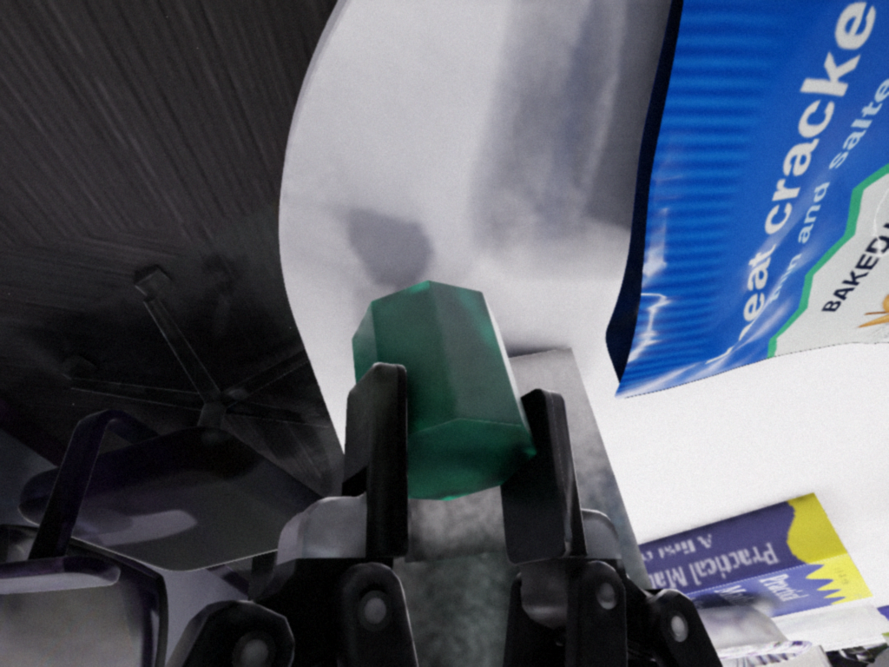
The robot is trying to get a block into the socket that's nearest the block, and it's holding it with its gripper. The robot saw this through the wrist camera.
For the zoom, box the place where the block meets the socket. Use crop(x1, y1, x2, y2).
crop(280, 297, 650, 667)
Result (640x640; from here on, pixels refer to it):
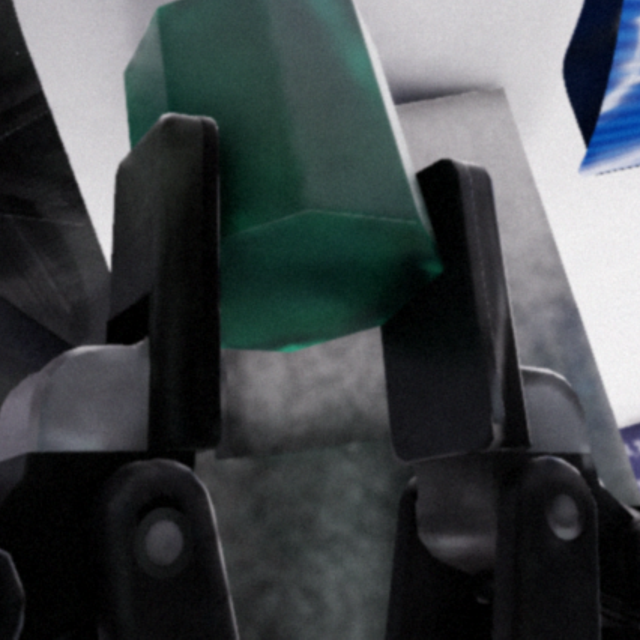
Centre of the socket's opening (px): (311, 325)
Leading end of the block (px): (312, 220)
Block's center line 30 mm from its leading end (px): (245, 127)
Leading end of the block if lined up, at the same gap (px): (287, 240)
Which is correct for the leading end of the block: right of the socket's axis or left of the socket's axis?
Right
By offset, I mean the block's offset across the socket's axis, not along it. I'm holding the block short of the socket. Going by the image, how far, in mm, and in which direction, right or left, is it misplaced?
5 mm, right
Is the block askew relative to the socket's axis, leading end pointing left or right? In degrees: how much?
Right, 12 deg
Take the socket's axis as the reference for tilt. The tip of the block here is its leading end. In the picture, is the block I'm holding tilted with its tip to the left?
No
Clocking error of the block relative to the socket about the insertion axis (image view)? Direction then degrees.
CCW 3 deg
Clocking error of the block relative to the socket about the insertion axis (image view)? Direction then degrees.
CCW 3 deg
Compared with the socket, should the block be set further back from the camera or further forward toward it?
Further forward
